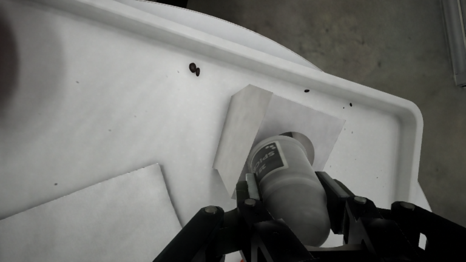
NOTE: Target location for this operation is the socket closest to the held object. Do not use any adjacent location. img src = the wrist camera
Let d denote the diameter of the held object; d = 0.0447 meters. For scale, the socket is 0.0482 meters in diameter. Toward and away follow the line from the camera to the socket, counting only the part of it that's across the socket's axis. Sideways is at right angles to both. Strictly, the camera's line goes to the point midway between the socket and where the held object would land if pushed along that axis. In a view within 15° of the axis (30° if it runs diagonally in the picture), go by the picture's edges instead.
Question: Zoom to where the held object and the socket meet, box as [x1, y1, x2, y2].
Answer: [160, 22, 400, 262]
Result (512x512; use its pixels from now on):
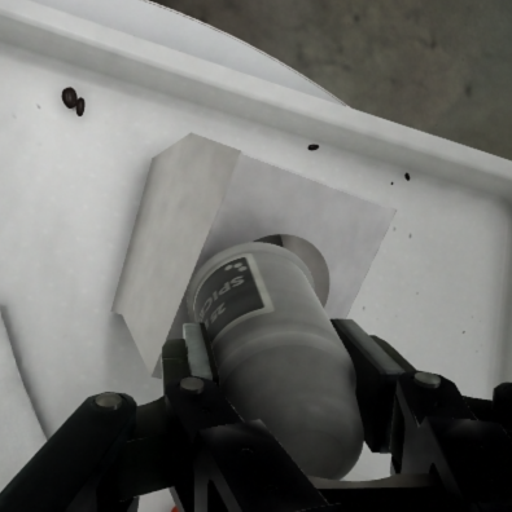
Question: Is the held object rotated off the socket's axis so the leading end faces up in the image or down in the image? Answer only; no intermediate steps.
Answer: up
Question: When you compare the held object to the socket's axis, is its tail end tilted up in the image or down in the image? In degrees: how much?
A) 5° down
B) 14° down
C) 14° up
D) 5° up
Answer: B
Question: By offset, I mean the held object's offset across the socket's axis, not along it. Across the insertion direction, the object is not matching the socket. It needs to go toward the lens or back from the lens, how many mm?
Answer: Back from the lens, 12 mm.
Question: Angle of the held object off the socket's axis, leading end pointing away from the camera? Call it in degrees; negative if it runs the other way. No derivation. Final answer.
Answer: 6
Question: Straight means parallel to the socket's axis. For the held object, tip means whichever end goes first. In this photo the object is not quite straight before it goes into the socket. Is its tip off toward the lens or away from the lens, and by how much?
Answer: Away from the lens, 6°
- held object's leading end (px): [249, 296]
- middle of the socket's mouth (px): [272, 295]
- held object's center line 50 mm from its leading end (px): [283, 393]
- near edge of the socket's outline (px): [231, 257]
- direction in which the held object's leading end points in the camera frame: [-0.02, -0.40, 0.91]
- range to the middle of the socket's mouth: 20.5 cm
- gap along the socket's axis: 8 mm
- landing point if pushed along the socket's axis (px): [241, 288]
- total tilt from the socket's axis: 15°
